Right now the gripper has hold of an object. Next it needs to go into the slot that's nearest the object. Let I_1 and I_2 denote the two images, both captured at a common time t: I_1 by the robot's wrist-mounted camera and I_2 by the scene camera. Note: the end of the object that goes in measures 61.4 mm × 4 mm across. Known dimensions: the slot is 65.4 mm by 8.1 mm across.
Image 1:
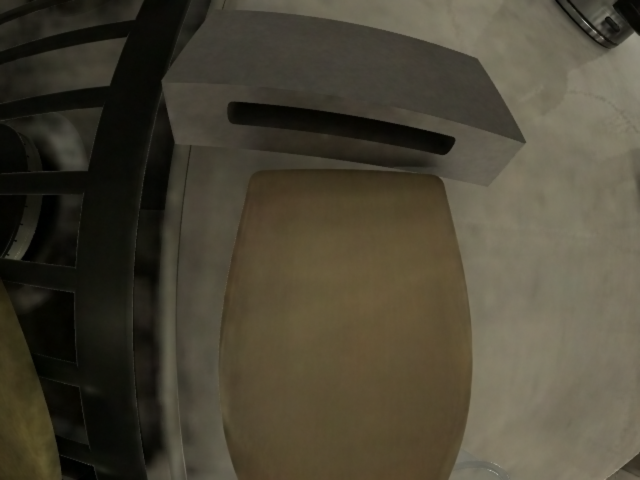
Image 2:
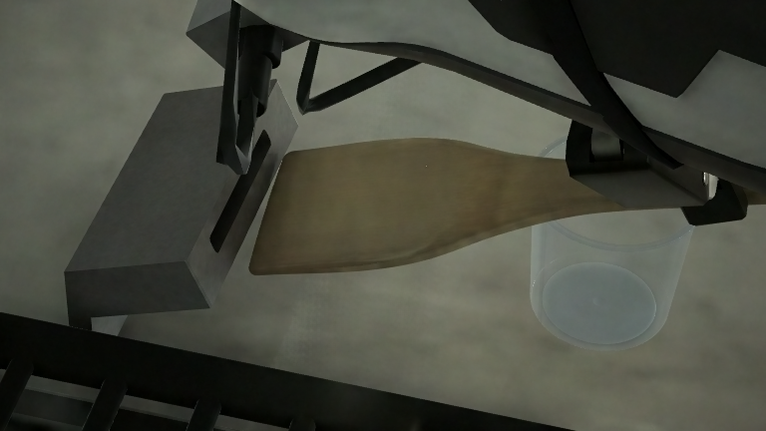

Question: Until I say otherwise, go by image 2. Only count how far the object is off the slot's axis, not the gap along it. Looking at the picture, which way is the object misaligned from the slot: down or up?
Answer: Down
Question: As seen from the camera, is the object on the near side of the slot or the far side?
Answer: far
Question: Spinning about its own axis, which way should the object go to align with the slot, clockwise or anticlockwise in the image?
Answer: It should go clockwise.
